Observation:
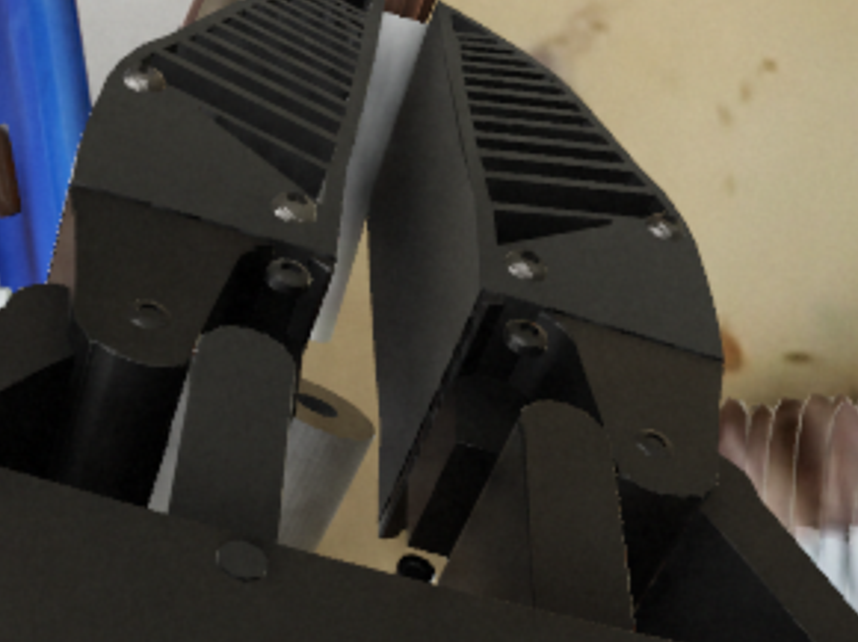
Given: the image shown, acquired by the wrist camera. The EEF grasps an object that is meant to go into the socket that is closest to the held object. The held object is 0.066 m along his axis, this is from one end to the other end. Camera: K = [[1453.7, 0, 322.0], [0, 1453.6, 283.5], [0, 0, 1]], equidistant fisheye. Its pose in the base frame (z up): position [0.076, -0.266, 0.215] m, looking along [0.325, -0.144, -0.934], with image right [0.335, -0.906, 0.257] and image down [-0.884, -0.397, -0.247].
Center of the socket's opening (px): (317, 405)
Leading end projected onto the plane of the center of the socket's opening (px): (281, 399)
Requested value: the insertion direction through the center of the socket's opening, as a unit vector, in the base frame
[-0.84, 0.00, -0.55]
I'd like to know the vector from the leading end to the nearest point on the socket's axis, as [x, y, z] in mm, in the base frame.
[1.7, -4.9, -2.7]
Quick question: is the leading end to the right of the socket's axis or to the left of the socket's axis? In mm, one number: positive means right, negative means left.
-4.3
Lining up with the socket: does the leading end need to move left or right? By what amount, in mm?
Right, 4.3 mm
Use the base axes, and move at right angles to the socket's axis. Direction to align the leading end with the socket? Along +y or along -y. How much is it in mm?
-y, 4.9 mm
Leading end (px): (312, 335)
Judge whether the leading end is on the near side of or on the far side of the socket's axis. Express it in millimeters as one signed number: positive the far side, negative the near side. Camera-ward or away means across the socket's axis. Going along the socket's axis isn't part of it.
-4.0
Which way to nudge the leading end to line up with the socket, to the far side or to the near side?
Far side
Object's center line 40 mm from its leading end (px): (403, 16)
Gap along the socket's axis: 9.1 mm
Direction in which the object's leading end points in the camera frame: [-0.26, 0.93, 0.24]
